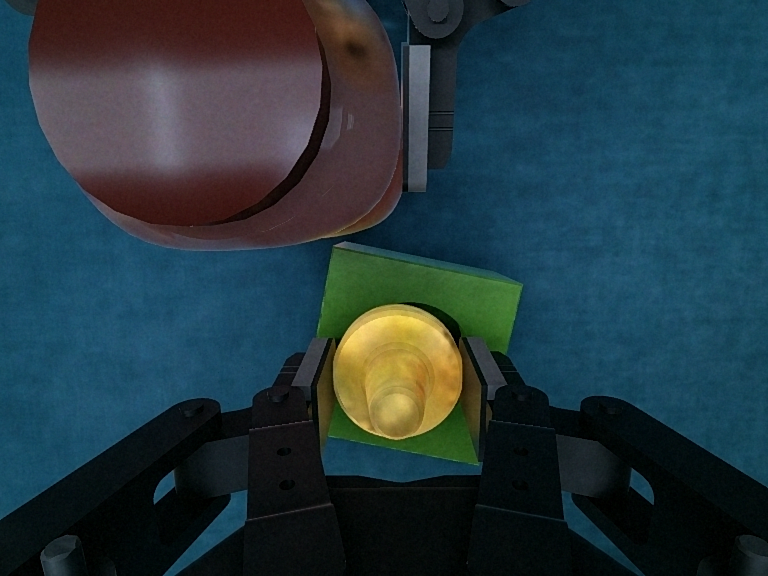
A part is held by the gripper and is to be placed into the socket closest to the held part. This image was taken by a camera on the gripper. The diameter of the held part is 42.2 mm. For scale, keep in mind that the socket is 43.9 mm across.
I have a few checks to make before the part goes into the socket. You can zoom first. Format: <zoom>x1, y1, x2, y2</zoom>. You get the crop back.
<zoom>290, 200, 600, 510</zoom>
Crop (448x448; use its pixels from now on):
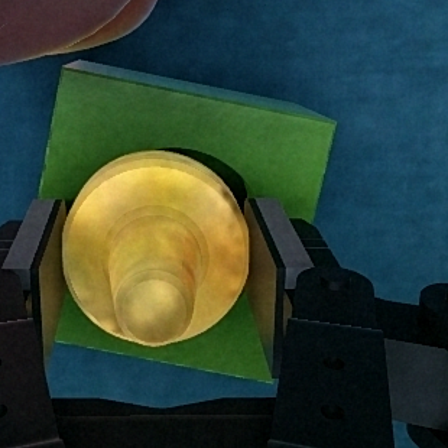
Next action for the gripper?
Swing the part's back end 3° further from the camera, pivoting on its leading end. Shift the part 4.4 mm to the right and 1.2 mm further from the camera. Then slide it straight in.
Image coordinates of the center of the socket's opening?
[173, 238]
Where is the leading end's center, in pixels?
[155, 237]
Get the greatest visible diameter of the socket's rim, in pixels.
182 px
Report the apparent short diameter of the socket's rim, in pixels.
176 px
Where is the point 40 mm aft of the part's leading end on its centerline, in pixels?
[155, 291]
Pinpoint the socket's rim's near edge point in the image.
[163, 148]
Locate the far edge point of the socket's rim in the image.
[183, 325]
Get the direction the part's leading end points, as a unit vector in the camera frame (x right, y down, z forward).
[0.03, -0.08, 1.00]
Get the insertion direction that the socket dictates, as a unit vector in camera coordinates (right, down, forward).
[0.01, -0.13, 0.99]
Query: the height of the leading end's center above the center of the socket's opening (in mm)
1.5 mm
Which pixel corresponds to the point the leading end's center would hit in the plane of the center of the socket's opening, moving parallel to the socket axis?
[155, 235]
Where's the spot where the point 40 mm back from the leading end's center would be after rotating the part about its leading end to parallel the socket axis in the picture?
[159, 302]
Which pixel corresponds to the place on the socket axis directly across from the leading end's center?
[174, 240]
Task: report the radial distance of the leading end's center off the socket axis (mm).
4.5 mm
